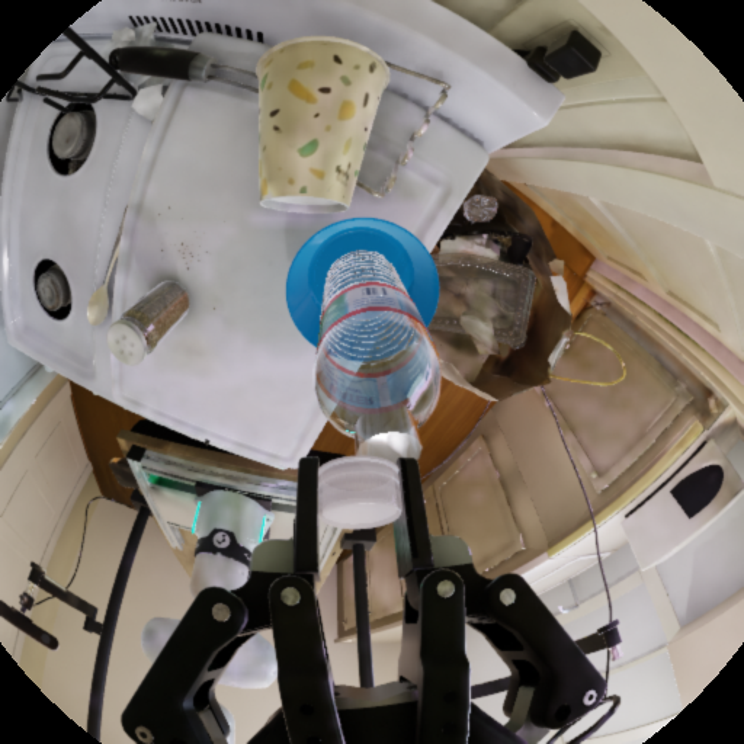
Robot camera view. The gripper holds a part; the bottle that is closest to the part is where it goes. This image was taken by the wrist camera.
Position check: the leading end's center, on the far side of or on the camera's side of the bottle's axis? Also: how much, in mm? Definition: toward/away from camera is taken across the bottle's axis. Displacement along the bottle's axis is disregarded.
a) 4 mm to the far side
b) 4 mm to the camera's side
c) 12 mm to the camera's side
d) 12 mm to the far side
b

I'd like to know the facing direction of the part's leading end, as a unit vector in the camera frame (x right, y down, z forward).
[-0.08, -0.70, 0.71]

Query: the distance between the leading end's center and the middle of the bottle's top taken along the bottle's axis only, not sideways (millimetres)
11 mm

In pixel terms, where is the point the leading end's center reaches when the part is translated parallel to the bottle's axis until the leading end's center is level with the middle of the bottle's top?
[356, 451]

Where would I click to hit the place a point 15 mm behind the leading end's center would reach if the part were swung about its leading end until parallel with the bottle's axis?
[359, 514]

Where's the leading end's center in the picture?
[357, 476]

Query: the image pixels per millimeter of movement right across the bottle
2.7

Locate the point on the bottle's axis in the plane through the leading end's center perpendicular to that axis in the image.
[392, 479]

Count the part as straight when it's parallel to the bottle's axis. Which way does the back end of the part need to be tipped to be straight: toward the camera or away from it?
The back end needs to be tipped toward the camera.

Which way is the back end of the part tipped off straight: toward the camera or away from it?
The back end is tipped away from the camera.

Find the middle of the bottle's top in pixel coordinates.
[389, 455]

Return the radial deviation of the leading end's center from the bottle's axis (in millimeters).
12 mm
